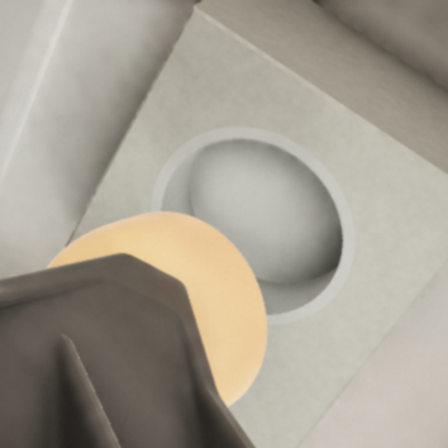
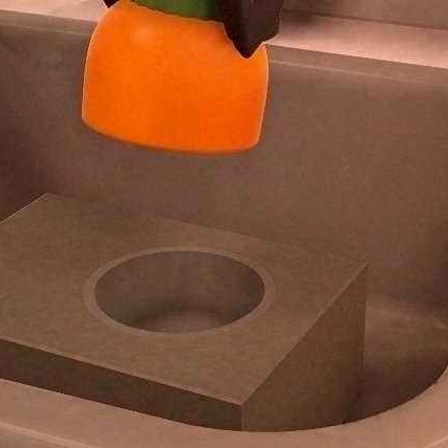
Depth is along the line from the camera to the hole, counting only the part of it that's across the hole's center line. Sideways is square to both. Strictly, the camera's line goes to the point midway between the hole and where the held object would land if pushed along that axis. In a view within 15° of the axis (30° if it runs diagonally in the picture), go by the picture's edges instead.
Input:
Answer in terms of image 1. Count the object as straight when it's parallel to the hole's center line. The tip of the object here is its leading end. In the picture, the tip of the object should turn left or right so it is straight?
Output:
left
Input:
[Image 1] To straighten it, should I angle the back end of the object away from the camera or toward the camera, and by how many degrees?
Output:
Away from the camera, 3 degrees
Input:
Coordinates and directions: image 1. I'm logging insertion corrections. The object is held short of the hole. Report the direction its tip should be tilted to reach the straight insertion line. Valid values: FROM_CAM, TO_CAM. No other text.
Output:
TO_CAM
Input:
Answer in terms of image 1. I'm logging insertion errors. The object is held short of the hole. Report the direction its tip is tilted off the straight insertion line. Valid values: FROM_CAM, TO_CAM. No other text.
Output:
FROM_CAM
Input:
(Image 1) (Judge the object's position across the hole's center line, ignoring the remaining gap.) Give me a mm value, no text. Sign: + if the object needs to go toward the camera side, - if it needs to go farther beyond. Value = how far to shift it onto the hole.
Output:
1
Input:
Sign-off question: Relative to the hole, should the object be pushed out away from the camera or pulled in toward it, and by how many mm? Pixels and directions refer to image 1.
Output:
In toward the camera, 1 mm
